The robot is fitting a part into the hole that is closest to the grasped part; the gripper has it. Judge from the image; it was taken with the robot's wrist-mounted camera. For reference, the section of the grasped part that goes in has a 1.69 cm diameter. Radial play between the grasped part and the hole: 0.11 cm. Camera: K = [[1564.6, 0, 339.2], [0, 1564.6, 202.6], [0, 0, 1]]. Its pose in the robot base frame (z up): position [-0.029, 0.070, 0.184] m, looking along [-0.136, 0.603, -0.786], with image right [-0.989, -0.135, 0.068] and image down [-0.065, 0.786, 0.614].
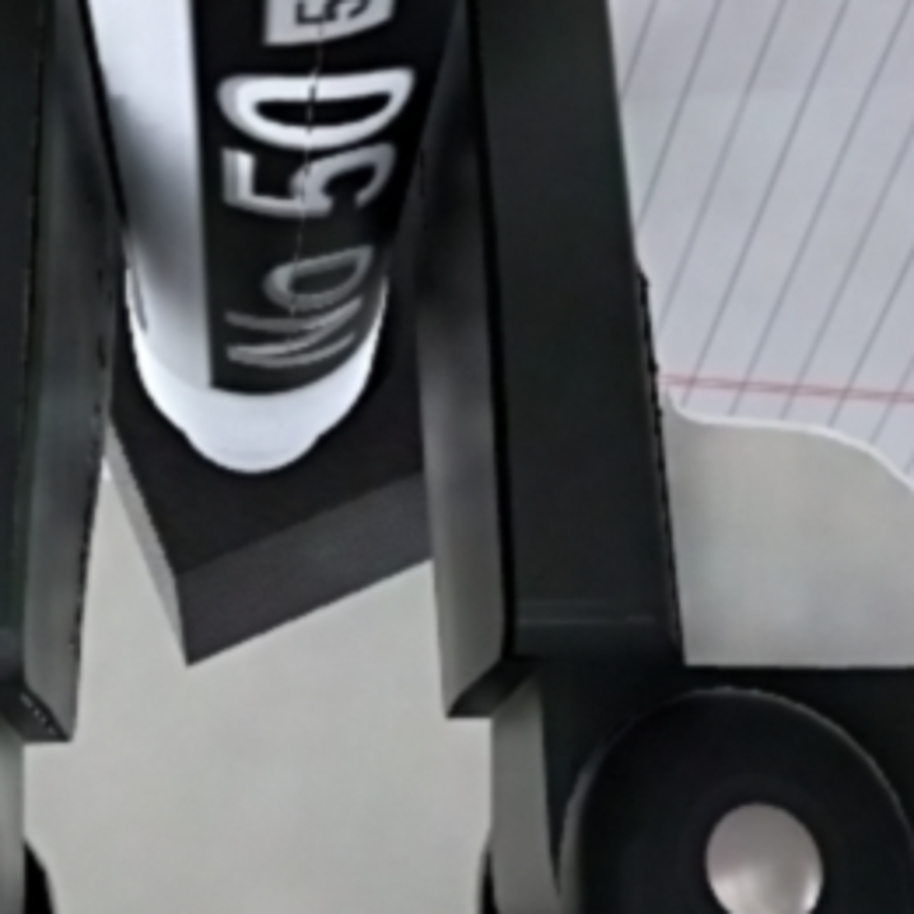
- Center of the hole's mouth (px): (292, 320)
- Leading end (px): (252, 397)
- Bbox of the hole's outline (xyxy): [182, 221, 402, 425]
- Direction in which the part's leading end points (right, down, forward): [-0.06, 0.44, 0.90]
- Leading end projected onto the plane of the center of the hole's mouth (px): (251, 433)

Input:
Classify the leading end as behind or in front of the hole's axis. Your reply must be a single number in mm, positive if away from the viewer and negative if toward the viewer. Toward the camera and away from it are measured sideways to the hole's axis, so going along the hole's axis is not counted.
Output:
-10.4

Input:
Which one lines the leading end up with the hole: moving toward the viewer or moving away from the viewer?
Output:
Away

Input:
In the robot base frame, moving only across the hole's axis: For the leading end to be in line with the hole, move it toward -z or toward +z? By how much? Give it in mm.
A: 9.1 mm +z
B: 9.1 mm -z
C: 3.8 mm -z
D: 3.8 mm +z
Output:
B

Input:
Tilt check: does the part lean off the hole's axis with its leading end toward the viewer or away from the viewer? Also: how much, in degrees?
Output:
Away, 1 deg

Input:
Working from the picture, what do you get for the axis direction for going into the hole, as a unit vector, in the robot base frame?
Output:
[-0.09, 0.90, -0.43]

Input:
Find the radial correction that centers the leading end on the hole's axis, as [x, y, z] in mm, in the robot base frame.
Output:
[-3.3, -4.7, -9.1]

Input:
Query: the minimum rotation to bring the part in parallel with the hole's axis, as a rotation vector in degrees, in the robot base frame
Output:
[1, 0, 0]

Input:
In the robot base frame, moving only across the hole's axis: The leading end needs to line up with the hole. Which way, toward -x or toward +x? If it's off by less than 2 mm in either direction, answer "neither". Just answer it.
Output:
-x

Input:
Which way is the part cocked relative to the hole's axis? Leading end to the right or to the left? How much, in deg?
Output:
0 deg

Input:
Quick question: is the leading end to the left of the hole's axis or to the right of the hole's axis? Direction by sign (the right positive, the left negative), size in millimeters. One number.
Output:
-2.9

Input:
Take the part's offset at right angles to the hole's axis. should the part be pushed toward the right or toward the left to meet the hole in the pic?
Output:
toward the right
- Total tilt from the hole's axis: 1 deg
